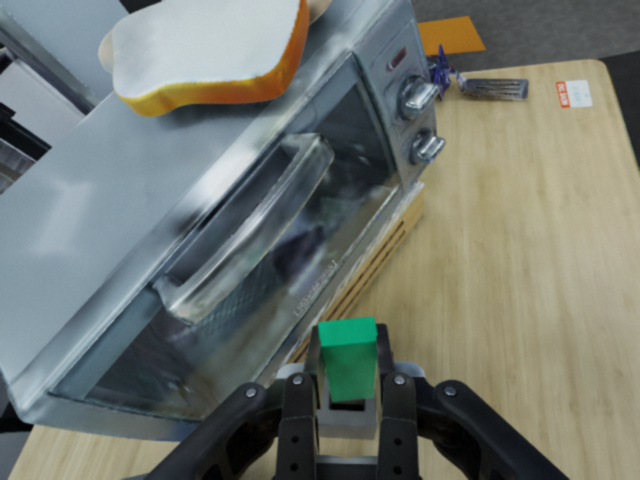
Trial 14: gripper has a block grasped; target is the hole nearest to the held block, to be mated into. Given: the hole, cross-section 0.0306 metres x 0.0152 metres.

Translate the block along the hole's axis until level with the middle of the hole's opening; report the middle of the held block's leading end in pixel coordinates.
(351, 409)

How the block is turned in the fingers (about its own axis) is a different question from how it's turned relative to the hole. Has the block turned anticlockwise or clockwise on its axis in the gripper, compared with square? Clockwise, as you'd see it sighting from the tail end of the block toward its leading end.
anticlockwise

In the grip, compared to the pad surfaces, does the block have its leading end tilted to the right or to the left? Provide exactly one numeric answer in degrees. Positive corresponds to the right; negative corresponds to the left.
-2

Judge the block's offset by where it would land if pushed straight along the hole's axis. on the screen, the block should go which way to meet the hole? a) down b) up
b

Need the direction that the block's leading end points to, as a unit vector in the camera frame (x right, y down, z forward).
[0.09, 0.67, 0.74]

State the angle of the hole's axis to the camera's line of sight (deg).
16

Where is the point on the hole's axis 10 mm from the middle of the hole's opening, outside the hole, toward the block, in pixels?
(346, 397)

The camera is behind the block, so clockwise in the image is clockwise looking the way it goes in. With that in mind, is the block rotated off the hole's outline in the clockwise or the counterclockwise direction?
It's rotated off in the counterclockwise direction.

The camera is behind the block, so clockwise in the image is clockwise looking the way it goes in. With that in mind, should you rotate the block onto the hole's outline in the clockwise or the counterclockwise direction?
Rotate it in the clockwise direction.

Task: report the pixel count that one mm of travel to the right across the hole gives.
1.2

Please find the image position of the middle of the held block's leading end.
(351, 389)

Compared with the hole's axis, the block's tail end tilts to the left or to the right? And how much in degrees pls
2 deg left

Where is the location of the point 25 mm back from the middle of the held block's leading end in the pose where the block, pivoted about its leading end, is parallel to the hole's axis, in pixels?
(351, 377)

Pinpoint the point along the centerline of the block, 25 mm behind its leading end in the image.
(350, 377)

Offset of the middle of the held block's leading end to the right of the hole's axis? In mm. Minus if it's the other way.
3

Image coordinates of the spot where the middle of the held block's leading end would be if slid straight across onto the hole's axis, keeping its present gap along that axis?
(346, 380)

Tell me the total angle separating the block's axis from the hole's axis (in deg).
2
